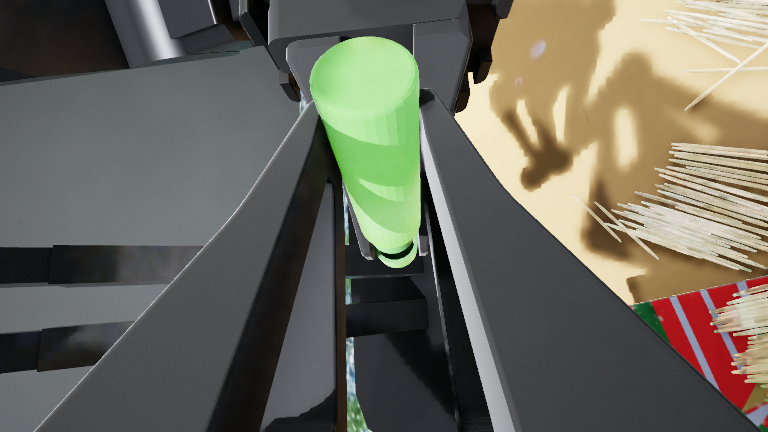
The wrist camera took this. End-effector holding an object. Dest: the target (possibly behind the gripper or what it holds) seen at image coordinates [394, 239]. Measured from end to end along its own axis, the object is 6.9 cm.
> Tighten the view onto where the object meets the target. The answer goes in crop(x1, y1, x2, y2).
crop(300, 150, 480, 330)
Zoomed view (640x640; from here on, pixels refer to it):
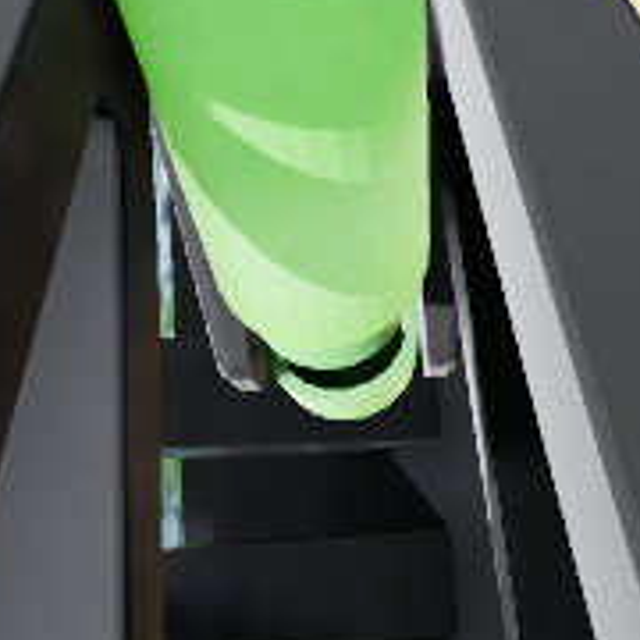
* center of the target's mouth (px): (336, 319)
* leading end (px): (328, 295)
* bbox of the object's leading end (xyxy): [251, 226, 406, 369]
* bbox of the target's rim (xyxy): [267, 251, 406, 389]
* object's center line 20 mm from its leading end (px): (310, 196)
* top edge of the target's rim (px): (336, 250)
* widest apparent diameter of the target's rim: 142 px
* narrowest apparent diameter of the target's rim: 137 px
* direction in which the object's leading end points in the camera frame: [0.09, 0.44, 0.89]
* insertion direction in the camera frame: [0.07, 0.22, 0.97]
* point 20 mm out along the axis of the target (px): (327, 288)
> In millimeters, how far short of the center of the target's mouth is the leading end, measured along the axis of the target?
Can't tell exactly when looking along the axis: probably 22 to 38 mm. A side view would help.
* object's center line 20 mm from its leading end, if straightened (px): (315, 252)
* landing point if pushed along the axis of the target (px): (339, 335)
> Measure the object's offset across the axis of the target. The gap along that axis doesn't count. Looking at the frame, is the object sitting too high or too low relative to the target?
Too low
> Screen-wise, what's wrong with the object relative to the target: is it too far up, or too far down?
It's too far down on the screen.
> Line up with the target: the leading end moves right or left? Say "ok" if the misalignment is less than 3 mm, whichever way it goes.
ok
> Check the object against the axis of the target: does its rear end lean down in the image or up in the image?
up
